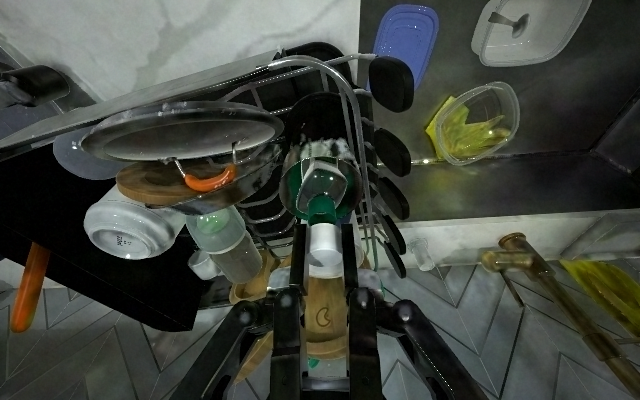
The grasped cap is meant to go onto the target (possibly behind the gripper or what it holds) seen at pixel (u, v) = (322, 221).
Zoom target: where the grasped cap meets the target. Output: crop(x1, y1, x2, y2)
crop(280, 190, 380, 290)
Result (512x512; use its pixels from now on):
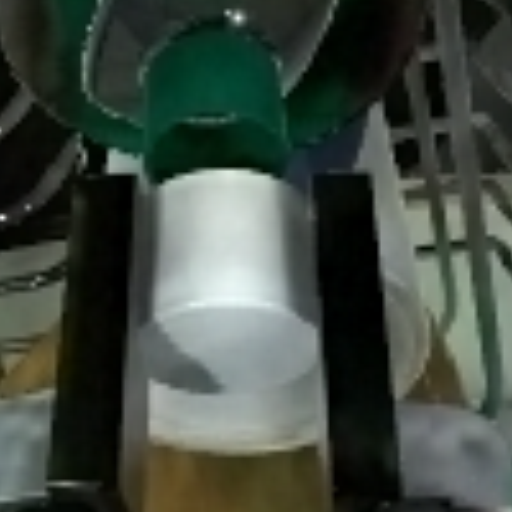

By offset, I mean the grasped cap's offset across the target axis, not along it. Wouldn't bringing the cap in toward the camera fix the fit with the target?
No

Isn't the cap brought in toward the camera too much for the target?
Yes

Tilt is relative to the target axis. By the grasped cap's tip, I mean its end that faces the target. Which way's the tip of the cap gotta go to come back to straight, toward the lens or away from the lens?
Away

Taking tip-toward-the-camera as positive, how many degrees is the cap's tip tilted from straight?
6 degrees

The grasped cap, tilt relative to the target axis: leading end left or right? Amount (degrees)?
right, 1°

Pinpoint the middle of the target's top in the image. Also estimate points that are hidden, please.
(216, 161)

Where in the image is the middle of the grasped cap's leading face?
(222, 222)

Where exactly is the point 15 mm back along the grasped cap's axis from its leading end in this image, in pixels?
(225, 329)

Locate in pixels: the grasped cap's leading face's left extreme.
(131, 225)

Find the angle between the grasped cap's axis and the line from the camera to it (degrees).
56°

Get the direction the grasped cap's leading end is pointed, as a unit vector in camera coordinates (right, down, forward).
[-0.01, -0.74, 0.67]

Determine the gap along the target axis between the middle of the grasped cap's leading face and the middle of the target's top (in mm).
13.1 mm

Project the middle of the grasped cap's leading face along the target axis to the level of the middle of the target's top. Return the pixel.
(218, 147)
